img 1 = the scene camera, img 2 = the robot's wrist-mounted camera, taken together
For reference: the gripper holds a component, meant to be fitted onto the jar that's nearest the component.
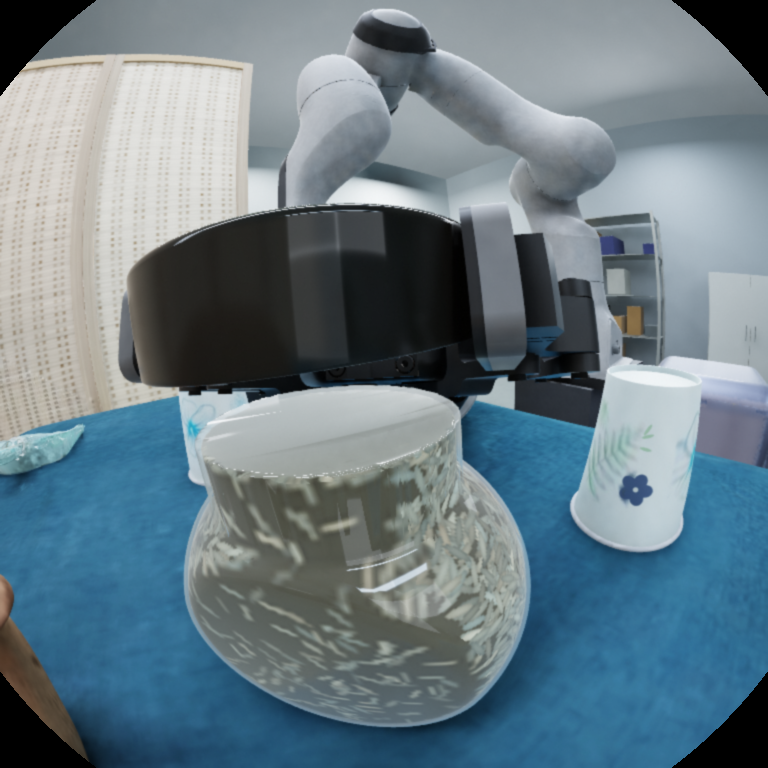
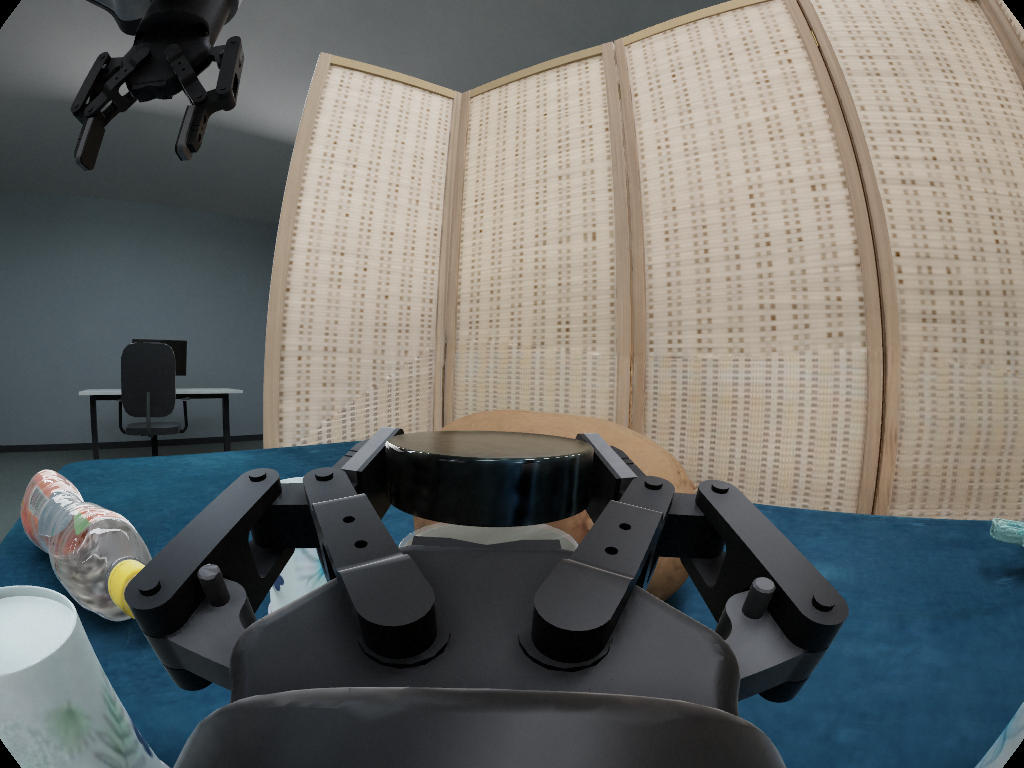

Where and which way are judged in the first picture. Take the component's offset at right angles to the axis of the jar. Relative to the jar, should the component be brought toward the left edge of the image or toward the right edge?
It should be brought toward the right edge.
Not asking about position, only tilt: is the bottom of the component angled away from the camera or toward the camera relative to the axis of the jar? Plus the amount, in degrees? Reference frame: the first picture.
0 degrees
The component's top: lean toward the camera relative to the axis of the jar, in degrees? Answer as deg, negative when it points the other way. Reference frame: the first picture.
0
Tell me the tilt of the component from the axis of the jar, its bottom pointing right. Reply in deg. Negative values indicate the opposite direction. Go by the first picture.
2
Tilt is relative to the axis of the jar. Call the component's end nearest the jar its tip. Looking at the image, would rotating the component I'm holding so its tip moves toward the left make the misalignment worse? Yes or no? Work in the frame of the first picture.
No
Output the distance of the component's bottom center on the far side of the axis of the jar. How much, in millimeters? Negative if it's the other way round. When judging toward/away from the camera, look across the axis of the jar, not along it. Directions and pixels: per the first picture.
-3.9
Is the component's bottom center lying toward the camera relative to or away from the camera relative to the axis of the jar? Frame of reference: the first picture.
Toward
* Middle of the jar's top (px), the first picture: (324,413)
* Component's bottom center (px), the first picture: (308,344)
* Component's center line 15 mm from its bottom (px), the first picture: (299,268)
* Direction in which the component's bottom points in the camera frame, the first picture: [0.10, 0.97, 0.23]
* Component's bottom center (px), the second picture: (488,494)
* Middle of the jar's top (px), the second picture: (488,544)
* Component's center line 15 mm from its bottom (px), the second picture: (489,448)
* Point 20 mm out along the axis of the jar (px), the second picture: (488,484)
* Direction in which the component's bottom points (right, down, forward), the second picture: [-0.03, 1.00, 0.00]
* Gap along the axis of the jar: 15.6 mm
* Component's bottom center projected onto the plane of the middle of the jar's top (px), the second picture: (488,540)
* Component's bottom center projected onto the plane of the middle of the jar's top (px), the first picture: (318,420)
